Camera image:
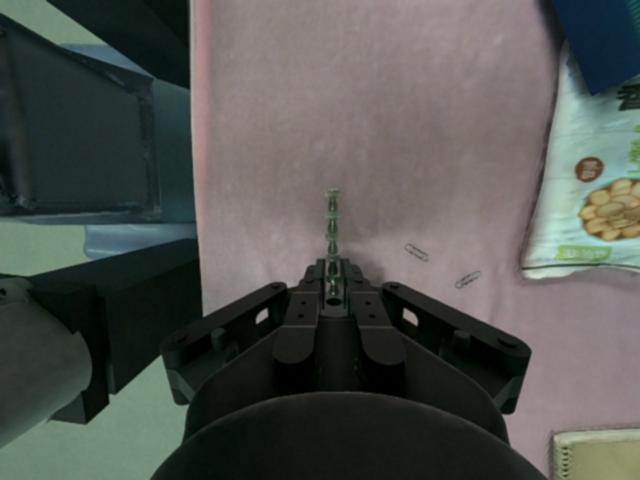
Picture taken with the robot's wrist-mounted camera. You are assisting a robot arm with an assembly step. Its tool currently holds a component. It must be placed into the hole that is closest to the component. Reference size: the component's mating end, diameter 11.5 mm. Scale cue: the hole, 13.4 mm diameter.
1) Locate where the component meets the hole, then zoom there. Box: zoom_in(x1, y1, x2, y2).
zoom_in(270, 230, 370, 330)
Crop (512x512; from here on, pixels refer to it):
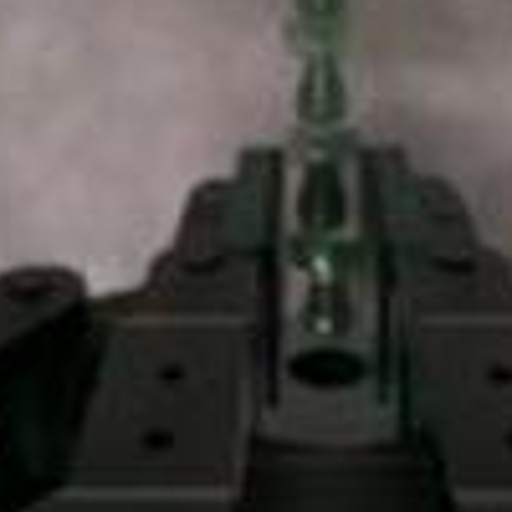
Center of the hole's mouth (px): (328, 367)
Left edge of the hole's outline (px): (285, 366)
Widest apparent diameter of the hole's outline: 86 px
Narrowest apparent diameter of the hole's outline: 40 px
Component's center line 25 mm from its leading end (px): (326, 173)
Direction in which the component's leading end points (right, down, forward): [0.02, 1.00, 0.06]
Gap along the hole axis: 7 mm
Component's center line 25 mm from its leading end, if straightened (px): (327, 178)
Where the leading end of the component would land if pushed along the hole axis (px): (328, 379)
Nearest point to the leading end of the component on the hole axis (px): (328, 325)
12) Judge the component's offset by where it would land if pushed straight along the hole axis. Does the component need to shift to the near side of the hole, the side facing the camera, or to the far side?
far
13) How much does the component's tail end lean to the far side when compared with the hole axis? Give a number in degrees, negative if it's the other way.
6.7
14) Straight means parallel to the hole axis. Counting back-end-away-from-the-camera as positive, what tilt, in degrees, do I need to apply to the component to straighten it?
-6.7 degrees
